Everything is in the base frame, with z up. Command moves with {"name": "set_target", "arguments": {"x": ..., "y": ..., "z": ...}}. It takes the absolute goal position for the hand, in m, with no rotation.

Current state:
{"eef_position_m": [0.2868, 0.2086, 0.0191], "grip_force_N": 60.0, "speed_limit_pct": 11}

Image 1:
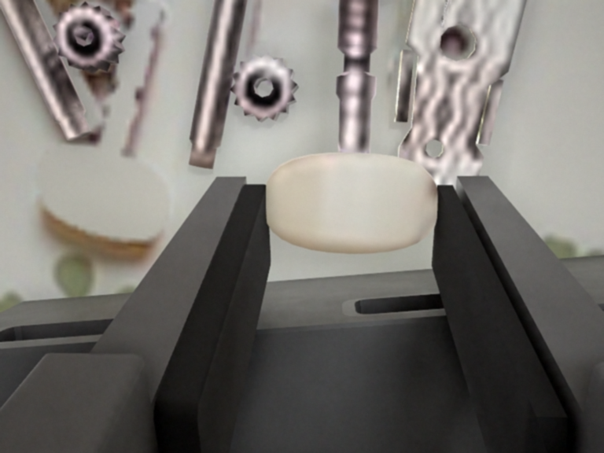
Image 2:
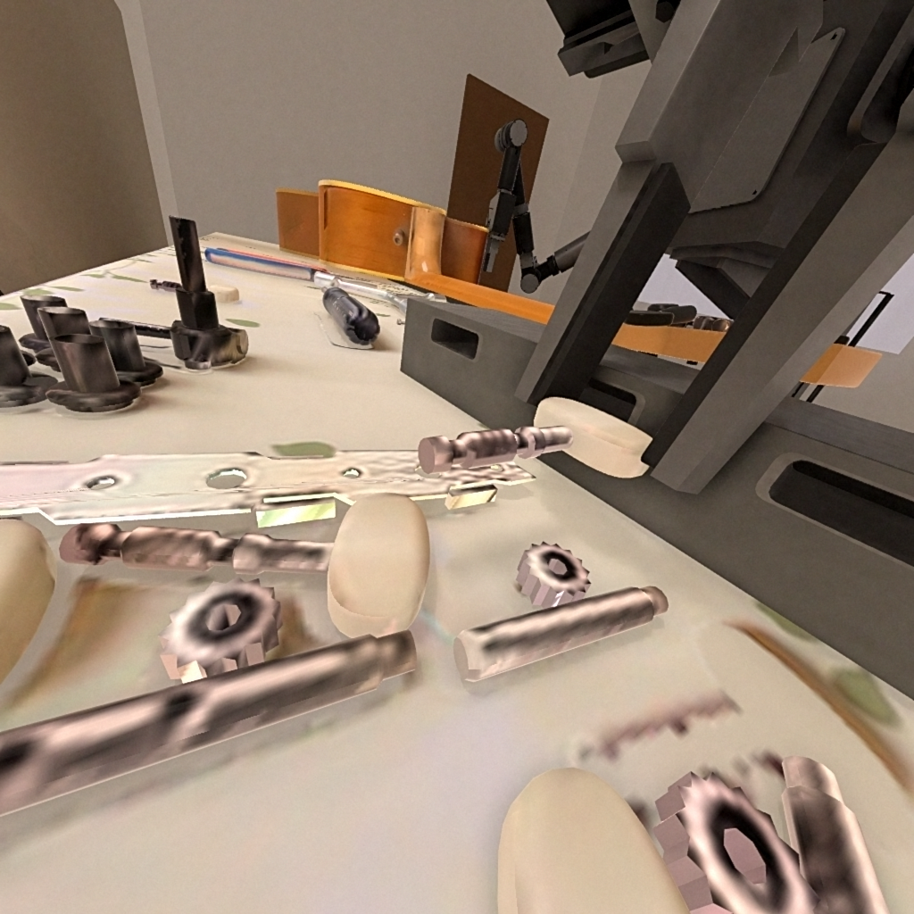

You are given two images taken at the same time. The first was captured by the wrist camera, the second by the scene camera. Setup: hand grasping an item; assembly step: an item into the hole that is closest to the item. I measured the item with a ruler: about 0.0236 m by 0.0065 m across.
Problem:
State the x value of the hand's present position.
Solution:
0.2868
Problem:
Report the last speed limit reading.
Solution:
11%
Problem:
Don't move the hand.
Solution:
{"name": "set_target", "arguments": {"x": 0.2868, "y": 0.2086, "z": 0.0191}}
